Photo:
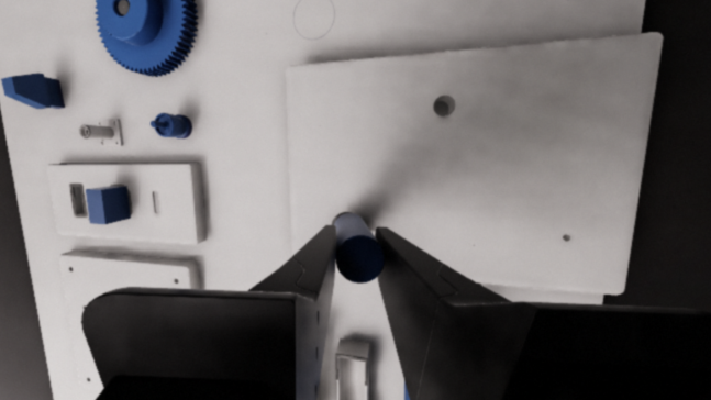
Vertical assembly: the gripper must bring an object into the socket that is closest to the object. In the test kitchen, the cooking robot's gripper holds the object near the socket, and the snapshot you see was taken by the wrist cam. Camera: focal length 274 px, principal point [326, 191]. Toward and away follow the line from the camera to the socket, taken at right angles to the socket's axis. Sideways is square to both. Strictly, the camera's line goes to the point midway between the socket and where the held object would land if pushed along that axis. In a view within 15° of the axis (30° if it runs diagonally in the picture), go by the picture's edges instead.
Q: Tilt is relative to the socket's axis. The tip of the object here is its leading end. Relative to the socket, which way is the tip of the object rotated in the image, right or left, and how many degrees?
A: Left, 9.4 degrees

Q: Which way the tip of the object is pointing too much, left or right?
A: It points too much to the left.

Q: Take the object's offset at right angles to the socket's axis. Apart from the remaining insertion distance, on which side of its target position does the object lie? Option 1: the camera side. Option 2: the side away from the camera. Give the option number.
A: 1

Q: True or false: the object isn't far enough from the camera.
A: True

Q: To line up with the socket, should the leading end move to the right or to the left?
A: Left

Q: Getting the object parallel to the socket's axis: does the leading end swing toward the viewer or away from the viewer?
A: Toward
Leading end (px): [349, 228]
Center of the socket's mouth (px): [347, 228]
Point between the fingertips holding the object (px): [352, 238]
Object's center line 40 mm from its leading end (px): [358, 251]
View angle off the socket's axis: 18.4°
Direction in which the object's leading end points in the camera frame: [0.01, -0.07, 1.00]
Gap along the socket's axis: 3 mm
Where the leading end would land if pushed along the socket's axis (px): [350, 227]
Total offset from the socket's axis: 2 mm
